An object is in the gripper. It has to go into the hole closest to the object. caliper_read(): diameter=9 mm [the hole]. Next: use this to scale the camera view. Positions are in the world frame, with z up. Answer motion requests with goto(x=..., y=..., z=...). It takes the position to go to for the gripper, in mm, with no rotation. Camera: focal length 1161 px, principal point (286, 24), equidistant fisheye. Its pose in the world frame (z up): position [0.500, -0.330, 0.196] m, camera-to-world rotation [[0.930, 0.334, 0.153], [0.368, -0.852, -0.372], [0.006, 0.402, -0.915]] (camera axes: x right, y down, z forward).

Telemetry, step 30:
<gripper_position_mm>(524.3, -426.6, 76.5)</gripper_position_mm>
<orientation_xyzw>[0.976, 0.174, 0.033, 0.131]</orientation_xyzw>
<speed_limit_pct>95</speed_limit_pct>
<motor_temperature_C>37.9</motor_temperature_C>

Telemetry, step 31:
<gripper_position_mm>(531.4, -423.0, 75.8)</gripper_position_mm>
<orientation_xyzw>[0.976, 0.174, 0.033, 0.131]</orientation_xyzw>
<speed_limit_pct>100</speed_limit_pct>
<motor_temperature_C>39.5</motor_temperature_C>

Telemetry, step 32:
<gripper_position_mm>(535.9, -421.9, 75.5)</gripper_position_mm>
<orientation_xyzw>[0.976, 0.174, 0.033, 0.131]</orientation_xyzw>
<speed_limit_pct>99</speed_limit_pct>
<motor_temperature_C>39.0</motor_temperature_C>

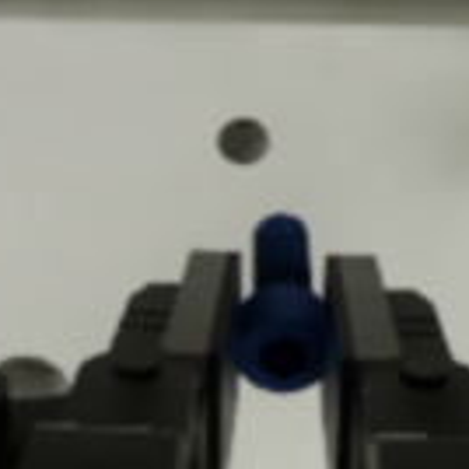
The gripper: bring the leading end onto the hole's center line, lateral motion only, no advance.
goto(x=530.8, y=-426.4, z=75.5)
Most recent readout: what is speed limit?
99%
